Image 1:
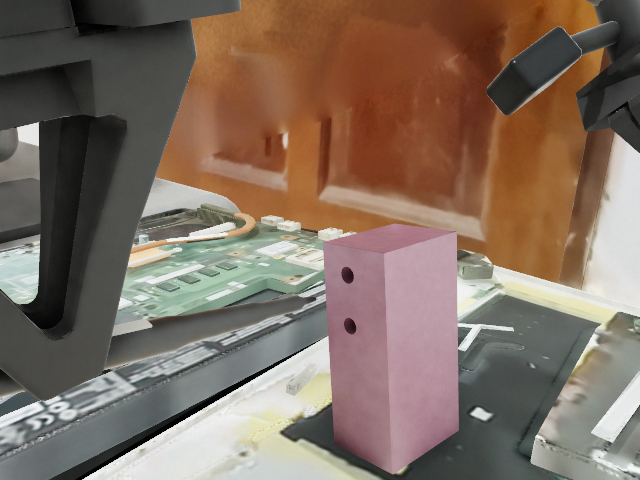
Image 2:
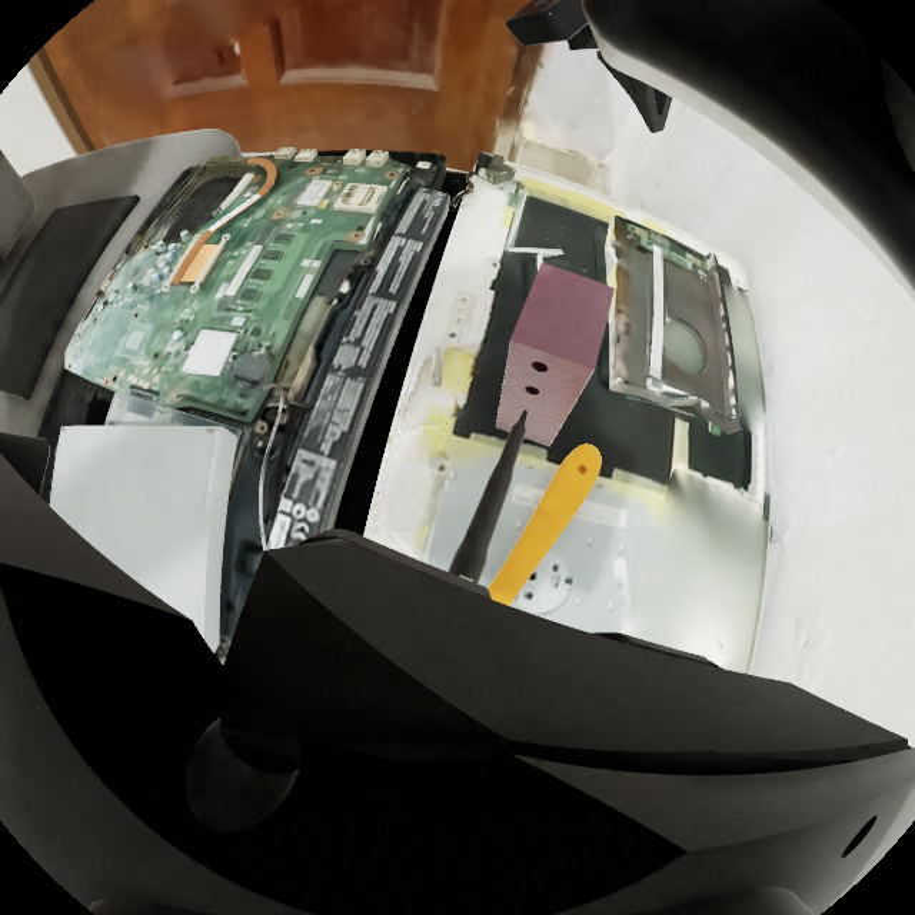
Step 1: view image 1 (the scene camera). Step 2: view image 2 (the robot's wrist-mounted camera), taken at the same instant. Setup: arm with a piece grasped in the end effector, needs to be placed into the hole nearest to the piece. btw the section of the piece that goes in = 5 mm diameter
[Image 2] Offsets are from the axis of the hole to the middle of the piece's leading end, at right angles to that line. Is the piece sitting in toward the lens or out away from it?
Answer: out

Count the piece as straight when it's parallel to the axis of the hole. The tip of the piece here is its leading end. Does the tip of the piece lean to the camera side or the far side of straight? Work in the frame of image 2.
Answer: It leans to the far side, by 4°.

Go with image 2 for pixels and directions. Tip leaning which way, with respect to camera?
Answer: Away from the camera.

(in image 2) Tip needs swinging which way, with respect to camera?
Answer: Toward the camera.
